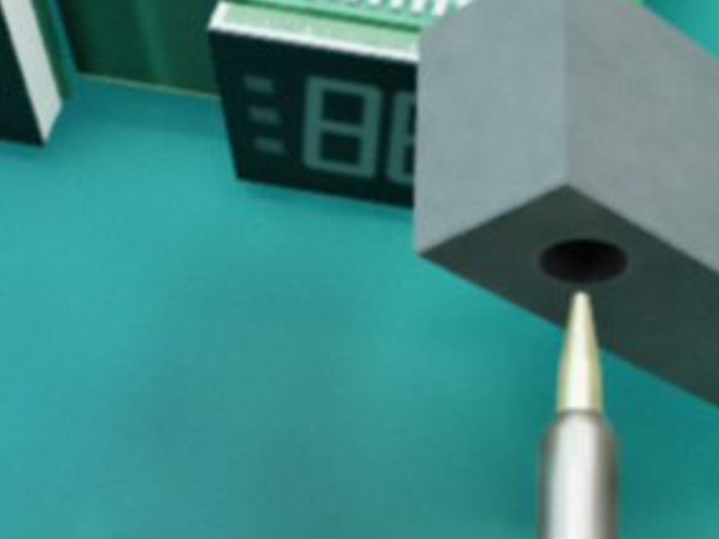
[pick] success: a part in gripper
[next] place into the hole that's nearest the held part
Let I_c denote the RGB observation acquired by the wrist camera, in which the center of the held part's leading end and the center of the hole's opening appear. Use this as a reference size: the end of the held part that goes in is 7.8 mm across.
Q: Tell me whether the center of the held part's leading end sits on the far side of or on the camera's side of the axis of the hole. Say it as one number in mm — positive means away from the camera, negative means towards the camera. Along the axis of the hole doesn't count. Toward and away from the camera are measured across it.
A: -4.9
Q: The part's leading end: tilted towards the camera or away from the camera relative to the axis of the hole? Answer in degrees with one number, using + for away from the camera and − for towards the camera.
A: +0.5
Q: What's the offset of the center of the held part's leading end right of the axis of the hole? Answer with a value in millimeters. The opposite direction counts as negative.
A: -0.3
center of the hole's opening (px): (583, 261)
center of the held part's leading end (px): (580, 292)
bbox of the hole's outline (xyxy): [538, 239, 628, 283]
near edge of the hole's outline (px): (583, 239)
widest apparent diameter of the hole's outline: 90 px
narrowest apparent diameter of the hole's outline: 44 px
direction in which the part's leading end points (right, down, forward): [-0.02, -0.90, 0.43]
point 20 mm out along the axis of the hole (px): (585, 441)
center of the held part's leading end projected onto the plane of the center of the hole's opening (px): (580, 237)
